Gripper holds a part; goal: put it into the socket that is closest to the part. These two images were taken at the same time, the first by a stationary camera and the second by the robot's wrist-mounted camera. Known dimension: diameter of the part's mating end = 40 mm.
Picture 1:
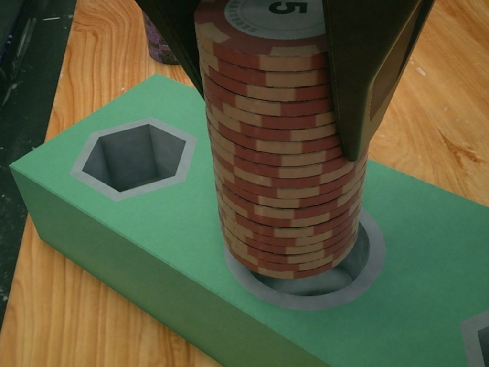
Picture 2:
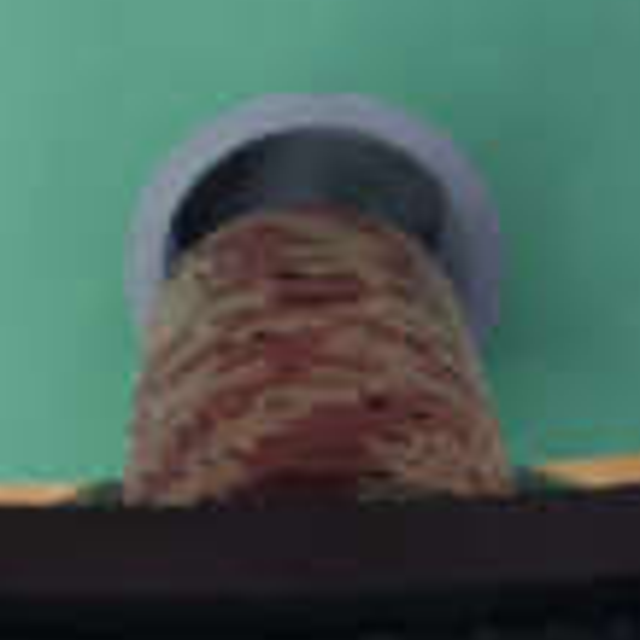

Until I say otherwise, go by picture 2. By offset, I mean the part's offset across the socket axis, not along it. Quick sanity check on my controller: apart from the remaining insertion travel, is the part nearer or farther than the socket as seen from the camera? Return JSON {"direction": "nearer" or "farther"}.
{"direction": "farther"}

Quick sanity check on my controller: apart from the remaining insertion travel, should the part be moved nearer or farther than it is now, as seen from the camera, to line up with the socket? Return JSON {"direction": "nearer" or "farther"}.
{"direction": "nearer"}

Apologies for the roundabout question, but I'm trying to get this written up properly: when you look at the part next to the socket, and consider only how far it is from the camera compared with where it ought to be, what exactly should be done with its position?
Move it closer to the camera

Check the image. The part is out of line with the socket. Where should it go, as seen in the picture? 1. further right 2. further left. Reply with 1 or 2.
1

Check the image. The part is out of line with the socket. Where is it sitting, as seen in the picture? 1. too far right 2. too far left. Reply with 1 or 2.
2
